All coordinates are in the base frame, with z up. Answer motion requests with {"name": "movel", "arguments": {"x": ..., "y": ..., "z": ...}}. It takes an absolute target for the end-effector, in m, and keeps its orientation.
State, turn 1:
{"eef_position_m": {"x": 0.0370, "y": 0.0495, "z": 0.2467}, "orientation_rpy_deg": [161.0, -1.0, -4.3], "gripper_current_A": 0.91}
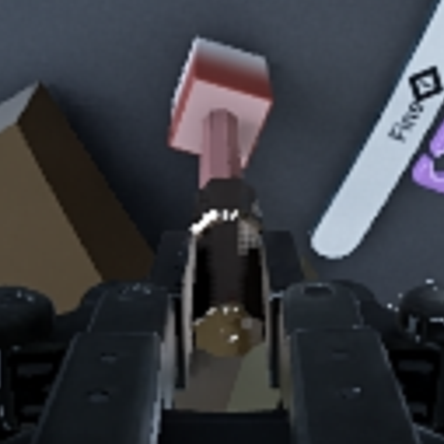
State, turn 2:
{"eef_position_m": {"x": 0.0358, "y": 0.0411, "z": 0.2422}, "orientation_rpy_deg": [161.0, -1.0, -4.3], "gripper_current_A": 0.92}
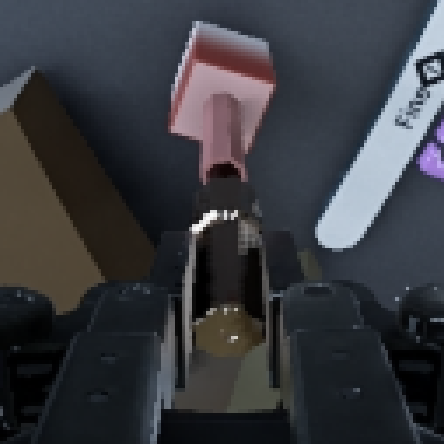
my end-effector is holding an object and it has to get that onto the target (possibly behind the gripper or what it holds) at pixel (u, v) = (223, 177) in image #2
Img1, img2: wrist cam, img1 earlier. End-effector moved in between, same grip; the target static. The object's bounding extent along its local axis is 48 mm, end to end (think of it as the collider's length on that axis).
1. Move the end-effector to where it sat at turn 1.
{"name": "movel", "arguments": {"x": 0.0370, "y": 0.0495, "z": 0.2467}}
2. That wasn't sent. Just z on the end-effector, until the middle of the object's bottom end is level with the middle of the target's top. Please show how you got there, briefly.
Now at {"x": 0.0358, "y": 0.0411, "z": 0.2422}
Move by {"x": 0.0000, "y": 0.0000, "z": -0.0168}
x: 0.0358 + 0.0000 = 0.0358
y: 0.0411 + 0.0000 = 0.0411
z: 0.2422 - 0.0168 = 0.2254
Answer: {"name": "movel", "arguments": {"x": 0.0358, "y": 0.0411, "z": 0.2254}}
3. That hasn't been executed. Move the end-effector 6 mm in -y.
{"name": "movel", "arguments": {"x": 0.0358, "y": 0.0351, "z": 0.2422}}
